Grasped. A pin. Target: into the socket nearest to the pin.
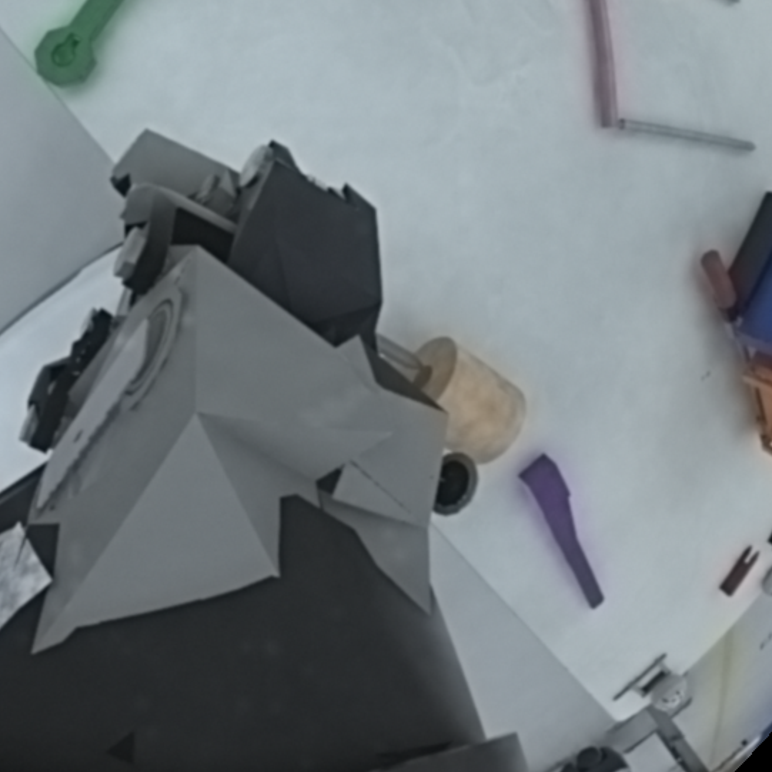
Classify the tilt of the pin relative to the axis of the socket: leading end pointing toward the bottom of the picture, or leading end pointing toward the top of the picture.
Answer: Up
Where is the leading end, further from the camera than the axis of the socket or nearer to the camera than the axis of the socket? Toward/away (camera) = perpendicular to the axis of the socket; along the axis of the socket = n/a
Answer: Nearer
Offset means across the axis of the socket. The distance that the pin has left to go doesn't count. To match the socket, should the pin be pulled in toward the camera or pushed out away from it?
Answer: Pushed out
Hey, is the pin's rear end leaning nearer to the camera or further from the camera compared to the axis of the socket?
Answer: Nearer
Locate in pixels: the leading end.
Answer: [422, 368]
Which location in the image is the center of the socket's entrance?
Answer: [422, 377]
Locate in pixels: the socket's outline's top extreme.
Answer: [430, 365]
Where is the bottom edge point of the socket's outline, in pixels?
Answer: [414, 389]
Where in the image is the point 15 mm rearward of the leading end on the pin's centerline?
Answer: [394, 351]
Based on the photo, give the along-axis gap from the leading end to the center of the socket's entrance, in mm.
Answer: 3.3
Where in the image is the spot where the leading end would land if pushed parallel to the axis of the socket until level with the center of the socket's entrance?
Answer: [429, 372]
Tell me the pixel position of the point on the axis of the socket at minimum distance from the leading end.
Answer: [416, 373]
